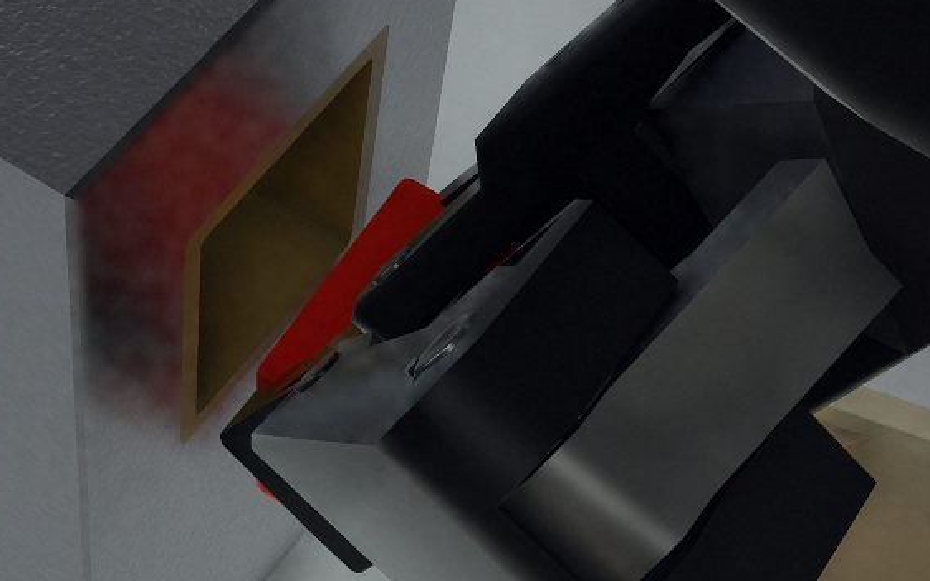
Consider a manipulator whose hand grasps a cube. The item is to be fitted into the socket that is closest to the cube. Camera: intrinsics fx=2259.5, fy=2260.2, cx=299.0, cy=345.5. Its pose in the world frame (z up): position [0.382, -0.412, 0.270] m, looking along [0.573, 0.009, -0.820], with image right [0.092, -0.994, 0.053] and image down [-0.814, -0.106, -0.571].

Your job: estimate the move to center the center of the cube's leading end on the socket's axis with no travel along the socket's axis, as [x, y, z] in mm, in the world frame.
[-2.4, 1.3, 16.4]

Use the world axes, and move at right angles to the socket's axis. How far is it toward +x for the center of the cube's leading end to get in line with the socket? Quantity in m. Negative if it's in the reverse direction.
-0.002

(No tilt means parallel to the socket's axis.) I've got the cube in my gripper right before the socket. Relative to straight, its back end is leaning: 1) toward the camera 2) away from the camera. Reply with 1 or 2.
2

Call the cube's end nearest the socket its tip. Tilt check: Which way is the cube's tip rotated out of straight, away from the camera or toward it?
The tip is rotated 2° toward the camera.

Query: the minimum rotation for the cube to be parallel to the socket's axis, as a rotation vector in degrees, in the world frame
[-2, 1, -1]

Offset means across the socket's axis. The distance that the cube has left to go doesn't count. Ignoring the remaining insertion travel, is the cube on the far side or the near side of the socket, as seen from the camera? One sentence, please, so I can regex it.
It is on the far side.

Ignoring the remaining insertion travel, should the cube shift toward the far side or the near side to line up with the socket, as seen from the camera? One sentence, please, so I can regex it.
It should shift toward the near side.

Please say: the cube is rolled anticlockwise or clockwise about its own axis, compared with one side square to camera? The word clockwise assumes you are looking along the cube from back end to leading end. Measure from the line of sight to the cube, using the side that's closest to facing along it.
clockwise

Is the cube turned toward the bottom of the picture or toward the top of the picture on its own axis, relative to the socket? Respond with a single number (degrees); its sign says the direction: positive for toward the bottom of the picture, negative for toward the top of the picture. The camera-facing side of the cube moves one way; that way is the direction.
7

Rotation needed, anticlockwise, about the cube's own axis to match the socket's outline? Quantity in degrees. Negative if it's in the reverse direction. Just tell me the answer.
-7

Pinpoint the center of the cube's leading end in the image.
[326, 335]

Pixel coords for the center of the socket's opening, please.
[282, 240]

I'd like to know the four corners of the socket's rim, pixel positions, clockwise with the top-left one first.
[373, 55], [351, 241], [195, 418], [200, 240]

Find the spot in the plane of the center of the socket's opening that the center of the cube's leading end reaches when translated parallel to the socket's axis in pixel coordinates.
[289, 313]
